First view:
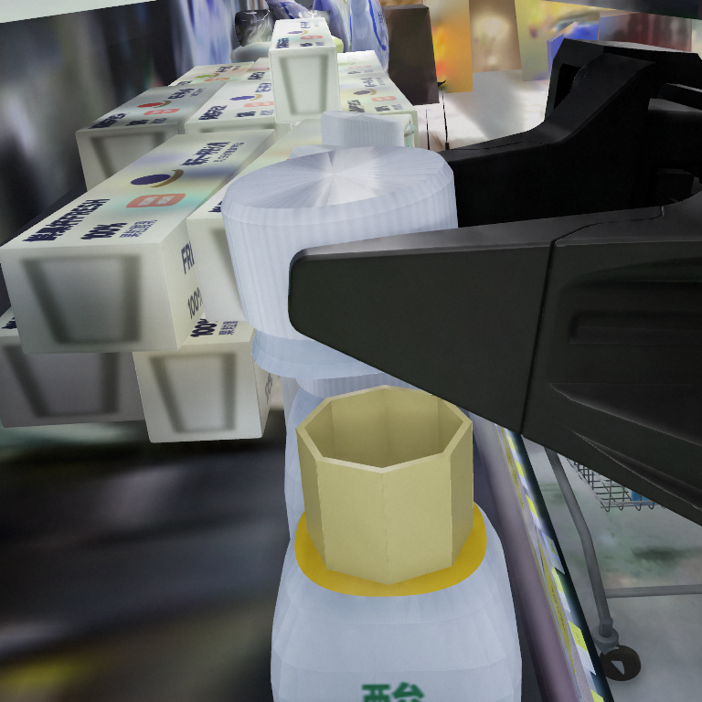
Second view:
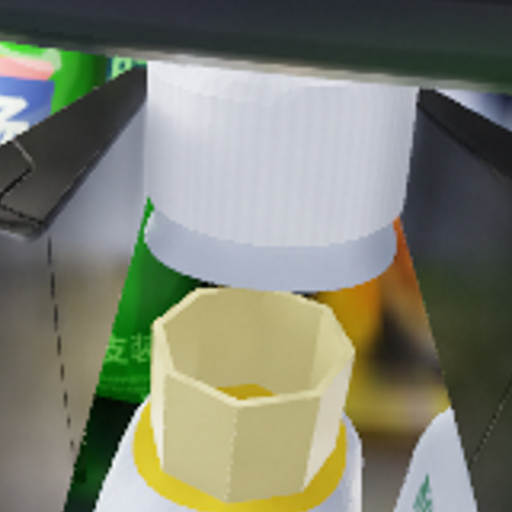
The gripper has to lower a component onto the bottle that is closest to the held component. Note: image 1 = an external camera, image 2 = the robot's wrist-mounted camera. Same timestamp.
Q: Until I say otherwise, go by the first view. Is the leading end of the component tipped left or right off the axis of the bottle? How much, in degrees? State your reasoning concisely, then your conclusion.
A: Leading end at (357, 326)
20 mm back along its center line: (340, 213)
If it were straight, that would be at (348, 211)
The difference has a component of 8.8 px left
At about 6.26 px/mm, that's 8.8 / 6.26 = 1.4 mm
Its rear end leans asin(1.4 / 20) = 4° that way, so its leading end points right
Answer: right, 4°
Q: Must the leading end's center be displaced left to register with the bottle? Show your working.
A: Leading end at (357, 326), bottle at (383, 424)
Gap along the axis ≈ 18.8 mm
Pushed straight on, it lands at (364, 423)
Its miss has a component of 18.8 px left
Scale that way ≈ 5.61 px/mm
Offset = 18.8 / 5.61 = 3.4 mm
Answer: no
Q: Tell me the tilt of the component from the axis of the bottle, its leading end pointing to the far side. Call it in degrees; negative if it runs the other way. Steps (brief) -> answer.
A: If it were straight, the component would be seen about 67° from end-on
It's seen about 66° from end-on
Its rear end leans 67 - 66 = 1° to the near side, so its leading end points to the far side
Answer: +1
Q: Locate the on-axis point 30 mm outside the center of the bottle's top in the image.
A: (373, 264)
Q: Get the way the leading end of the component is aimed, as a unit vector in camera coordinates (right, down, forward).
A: [0.14, 0.89, 0.43]
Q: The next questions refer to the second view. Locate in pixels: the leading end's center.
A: (272, 227)
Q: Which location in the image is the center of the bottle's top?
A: (253, 339)
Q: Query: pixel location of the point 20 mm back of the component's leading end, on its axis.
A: (281, 97)
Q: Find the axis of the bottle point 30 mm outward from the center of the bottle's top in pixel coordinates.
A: (270, 168)
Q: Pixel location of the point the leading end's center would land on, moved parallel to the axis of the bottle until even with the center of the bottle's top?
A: (261, 326)
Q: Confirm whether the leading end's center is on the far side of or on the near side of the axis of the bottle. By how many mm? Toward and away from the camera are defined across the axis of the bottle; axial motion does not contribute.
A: far side, 3.4 mm
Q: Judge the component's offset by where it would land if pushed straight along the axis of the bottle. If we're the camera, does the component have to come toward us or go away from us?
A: toward us
